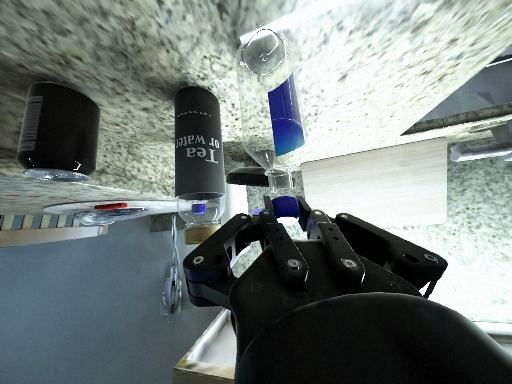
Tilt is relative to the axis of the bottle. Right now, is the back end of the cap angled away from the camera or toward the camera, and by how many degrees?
Toward the camera, 25.1 degrees
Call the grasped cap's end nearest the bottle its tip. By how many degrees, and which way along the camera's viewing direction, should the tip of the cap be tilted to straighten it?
25.1° toward the camera
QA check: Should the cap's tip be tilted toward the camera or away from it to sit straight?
The tip should be tilted 25.1° toward the camera.
